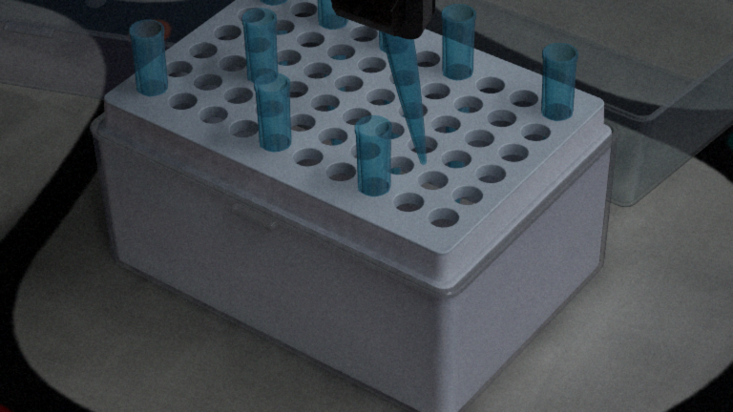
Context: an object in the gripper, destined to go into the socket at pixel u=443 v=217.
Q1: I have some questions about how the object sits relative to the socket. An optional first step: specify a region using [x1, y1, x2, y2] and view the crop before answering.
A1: [310, 80, 550, 320]
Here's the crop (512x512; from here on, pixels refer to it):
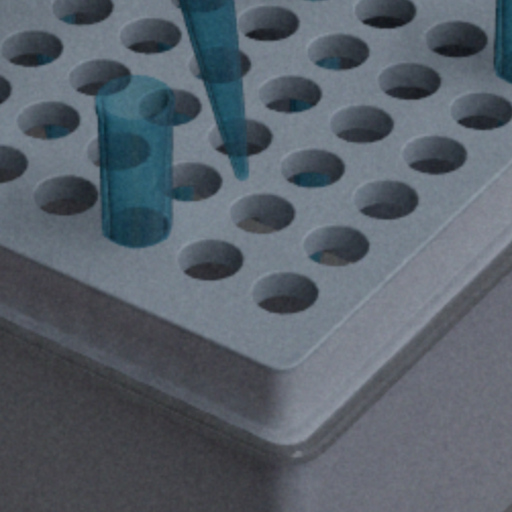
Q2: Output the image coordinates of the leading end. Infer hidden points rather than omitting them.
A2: (242, 175)
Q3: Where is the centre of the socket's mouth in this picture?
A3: (284, 291)
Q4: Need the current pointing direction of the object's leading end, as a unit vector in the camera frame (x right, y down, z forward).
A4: [0.15, 0.62, 0.77]
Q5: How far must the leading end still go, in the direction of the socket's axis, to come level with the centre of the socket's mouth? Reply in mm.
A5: 15.1 mm
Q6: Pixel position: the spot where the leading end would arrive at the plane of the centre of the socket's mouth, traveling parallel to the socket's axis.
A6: (242, 277)
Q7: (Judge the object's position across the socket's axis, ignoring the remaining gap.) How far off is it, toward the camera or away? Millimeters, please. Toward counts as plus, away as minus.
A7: -2.6 mm
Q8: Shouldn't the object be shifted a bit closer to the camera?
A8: Yes
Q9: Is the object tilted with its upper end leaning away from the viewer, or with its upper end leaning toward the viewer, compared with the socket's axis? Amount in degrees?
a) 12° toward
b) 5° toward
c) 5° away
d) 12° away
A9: a
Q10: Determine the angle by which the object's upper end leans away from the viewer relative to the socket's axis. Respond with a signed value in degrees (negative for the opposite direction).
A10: -12
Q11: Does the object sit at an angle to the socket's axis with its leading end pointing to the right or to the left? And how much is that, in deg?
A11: Right, 7°
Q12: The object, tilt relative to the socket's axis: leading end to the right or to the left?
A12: Right
